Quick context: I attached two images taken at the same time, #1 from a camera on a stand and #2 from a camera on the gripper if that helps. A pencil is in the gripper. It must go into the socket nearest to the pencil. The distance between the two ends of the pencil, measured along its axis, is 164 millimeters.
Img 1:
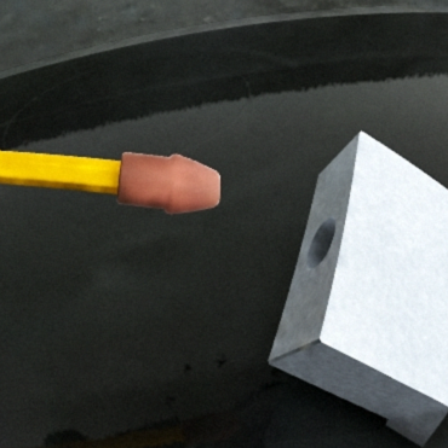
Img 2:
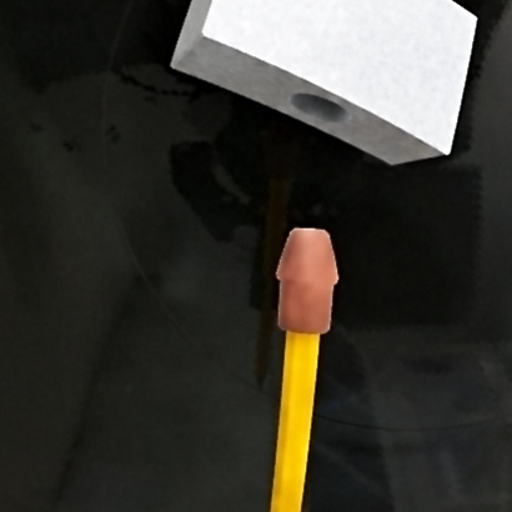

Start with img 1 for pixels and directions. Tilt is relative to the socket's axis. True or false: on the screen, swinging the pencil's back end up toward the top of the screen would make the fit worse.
False

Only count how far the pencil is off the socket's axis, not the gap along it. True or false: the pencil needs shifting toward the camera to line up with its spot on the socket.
False

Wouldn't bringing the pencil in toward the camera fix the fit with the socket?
No

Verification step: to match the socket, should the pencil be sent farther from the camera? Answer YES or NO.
YES
